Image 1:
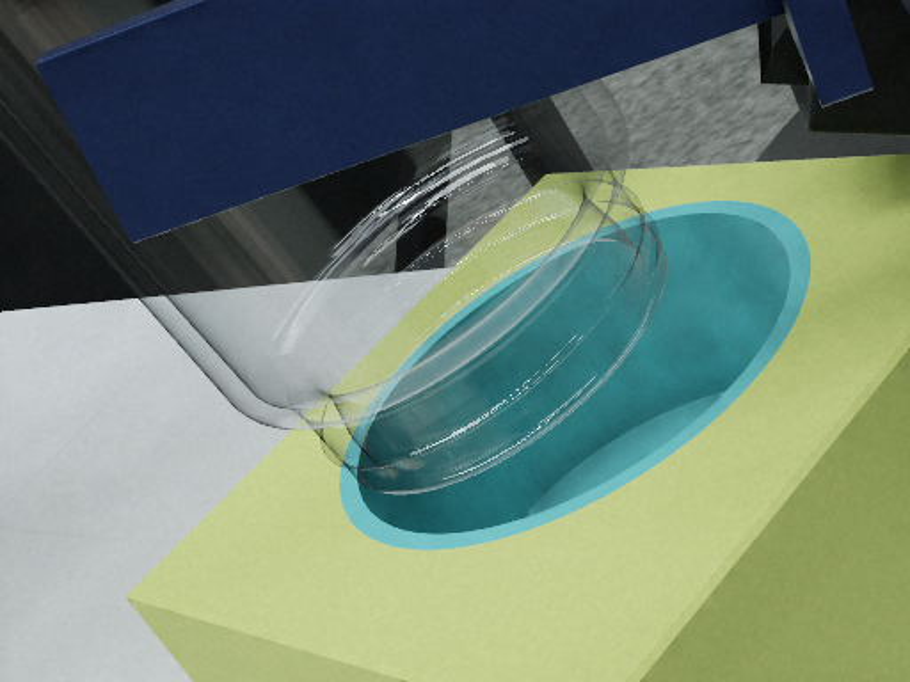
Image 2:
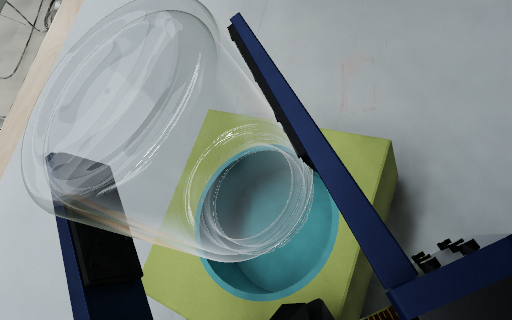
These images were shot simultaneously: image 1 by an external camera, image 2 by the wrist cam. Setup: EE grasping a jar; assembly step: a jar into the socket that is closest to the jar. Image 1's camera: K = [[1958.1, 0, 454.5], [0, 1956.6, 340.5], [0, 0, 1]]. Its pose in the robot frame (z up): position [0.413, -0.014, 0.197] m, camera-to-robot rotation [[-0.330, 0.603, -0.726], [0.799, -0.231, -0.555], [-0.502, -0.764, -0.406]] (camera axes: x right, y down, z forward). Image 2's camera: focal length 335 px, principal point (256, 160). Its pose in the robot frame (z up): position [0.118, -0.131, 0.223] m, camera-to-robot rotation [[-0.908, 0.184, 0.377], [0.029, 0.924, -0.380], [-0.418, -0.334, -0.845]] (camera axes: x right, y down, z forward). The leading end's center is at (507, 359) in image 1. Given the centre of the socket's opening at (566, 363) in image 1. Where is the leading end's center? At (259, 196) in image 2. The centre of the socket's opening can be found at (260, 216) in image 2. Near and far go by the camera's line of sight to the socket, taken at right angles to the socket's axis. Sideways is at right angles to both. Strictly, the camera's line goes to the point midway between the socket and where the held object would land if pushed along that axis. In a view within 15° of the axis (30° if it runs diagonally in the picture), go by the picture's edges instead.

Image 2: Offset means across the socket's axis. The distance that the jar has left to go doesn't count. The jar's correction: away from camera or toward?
Toward the camera.
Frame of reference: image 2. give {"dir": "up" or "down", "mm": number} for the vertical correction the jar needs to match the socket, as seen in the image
{"dir": "down", "mm": 9}
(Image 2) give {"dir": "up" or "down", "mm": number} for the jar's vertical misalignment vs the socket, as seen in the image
{"dir": "up", "mm": 9}
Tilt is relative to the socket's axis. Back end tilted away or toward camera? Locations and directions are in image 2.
away
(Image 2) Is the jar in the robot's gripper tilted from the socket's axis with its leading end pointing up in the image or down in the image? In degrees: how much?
down, 2.9 degrees
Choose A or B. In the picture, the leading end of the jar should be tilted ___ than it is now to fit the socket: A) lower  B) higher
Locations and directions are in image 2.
B
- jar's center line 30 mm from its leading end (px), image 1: (396, 219)
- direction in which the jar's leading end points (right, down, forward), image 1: [0.58, 0.72, 0.38]
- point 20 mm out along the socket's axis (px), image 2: (243, 208)
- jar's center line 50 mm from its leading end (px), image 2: (206, 159)
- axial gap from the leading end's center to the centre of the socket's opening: 3 mm
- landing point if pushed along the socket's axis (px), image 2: (261, 198)
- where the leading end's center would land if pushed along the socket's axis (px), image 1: (516, 373)
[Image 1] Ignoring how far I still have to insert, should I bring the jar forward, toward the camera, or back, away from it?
I should bring it forward.
